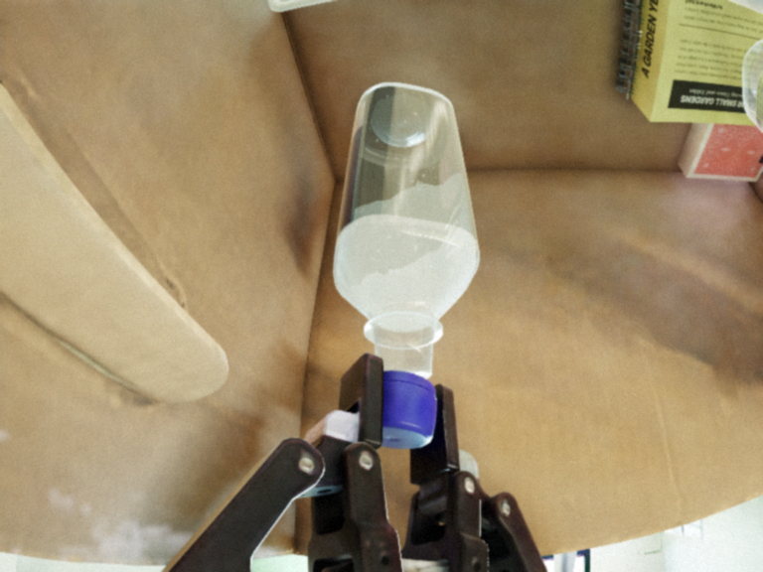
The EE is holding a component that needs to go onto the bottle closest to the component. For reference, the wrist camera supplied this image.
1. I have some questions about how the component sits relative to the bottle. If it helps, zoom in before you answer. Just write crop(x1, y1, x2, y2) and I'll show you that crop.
crop(350, 340, 480, 470)
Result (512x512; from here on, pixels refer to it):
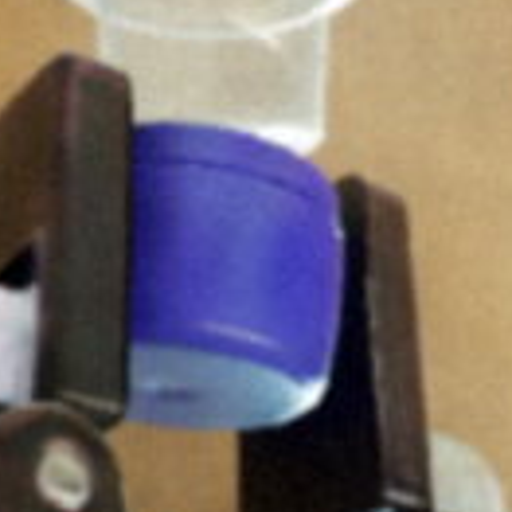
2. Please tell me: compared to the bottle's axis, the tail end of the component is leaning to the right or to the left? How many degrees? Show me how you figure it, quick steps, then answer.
Leading end at (197, 186)
20 mm back along its center line: (171, 372)
If it were straight, that would be at (193, 380)
The difference has a component of 21.5 px to the left
At about 10.55 px/mm, that's 21.5 / 10.55 = 2.0 mm
Its tail end leans asin(2.0 / 20) = 6° that way, so its leading end points to the right
Answer: 6° left
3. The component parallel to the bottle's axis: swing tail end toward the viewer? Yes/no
no
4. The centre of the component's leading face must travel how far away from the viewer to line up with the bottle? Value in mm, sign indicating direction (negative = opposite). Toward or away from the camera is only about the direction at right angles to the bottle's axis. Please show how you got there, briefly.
Leading end at (197, 186), bottle at (211, 134)
Gap along the axis ≈ 5.2 mm
Pushed straight on, it lands at (197, 138)
Its miss has a component of 3.5 px away from the viewer
Scale that way ≈ 3.37 px/mm
Offset = 3.5 / 3.37 = 1.0 mm
Answer: -1.0
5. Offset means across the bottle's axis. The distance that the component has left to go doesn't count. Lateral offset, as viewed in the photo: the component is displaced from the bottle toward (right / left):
Left
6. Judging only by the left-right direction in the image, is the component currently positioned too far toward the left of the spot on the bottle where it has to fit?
Yes
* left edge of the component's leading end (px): (55, 171)
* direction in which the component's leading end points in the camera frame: [0.14, -0.75, 0.65]
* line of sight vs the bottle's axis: 70°
